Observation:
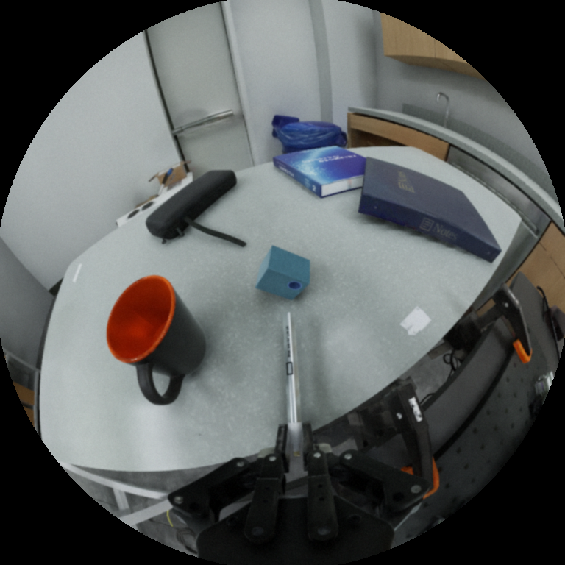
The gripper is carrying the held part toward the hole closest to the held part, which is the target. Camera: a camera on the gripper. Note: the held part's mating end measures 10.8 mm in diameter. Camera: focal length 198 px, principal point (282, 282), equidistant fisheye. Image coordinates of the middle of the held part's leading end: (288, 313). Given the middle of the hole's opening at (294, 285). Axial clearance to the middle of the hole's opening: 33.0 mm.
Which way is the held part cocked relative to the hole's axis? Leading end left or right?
Left
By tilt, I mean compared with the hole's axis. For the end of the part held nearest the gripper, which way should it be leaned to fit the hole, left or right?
left
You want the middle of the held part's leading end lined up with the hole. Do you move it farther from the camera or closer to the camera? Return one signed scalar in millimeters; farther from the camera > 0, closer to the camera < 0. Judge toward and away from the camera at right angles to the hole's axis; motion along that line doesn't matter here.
-0.3
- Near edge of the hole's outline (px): (295, 282)
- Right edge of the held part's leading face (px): (294, 313)
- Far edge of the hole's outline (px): (294, 289)
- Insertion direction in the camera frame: [0.10, -0.80, 0.59]
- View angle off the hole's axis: 55°
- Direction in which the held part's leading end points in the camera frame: [-0.04, -0.81, 0.59]
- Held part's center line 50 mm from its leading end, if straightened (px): (283, 365)
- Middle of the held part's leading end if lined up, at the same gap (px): (292, 314)
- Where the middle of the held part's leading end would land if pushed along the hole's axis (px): (291, 285)
